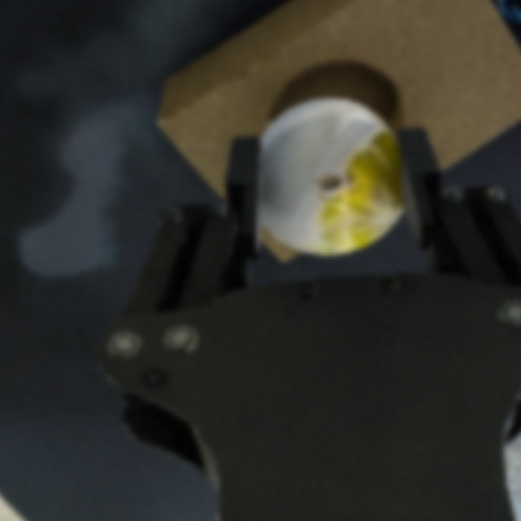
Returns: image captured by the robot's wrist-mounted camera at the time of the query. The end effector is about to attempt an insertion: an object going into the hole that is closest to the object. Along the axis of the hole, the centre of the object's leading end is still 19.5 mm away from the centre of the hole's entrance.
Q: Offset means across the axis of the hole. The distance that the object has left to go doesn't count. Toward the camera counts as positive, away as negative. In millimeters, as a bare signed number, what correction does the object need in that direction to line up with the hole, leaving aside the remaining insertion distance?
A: 2

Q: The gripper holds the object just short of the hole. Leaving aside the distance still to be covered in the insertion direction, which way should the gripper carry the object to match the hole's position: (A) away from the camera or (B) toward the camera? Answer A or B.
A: B

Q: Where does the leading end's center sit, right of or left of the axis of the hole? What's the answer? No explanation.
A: Left

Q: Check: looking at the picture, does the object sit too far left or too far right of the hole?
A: Too far left

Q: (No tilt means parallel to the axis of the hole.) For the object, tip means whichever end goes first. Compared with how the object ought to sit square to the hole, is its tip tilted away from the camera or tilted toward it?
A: Away from the camera

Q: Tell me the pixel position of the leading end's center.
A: [327, 166]

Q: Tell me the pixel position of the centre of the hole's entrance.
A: [337, 121]

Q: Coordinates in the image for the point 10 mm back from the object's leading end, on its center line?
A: [329, 177]

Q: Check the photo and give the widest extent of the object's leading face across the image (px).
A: 145

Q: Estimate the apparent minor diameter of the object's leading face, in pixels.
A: 131

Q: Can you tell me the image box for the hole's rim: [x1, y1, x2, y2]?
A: [268, 60, 404, 176]

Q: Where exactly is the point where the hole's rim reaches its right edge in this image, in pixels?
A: [404, 104]
